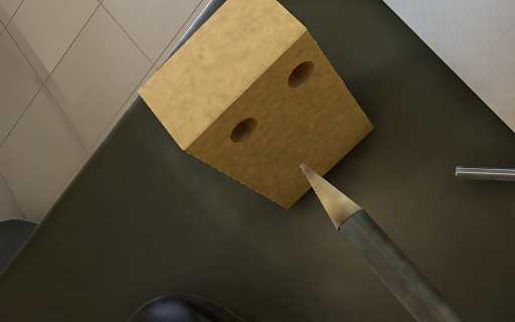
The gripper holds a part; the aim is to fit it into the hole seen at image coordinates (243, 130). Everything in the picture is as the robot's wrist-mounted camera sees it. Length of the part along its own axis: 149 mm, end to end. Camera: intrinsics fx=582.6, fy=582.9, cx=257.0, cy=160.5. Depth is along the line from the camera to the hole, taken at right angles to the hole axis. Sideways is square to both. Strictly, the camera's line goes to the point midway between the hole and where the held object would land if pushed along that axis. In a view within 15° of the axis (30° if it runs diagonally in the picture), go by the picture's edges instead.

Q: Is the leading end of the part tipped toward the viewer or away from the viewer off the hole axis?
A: toward
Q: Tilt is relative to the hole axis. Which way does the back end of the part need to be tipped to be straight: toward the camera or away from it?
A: The back end needs to be tipped toward the camera.
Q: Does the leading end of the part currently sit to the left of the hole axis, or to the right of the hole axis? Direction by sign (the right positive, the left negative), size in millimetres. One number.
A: +4.8
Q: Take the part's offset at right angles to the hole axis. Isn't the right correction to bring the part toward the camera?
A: No
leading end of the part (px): [301, 164]
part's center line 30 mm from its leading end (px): [397, 270]
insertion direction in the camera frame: [-0.57, -0.67, 0.47]
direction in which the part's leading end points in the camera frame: [-0.61, -0.70, 0.37]
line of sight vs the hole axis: 59 deg
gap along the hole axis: 19.3 mm
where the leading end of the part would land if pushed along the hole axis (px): [251, 108]
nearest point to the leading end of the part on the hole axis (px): [291, 185]
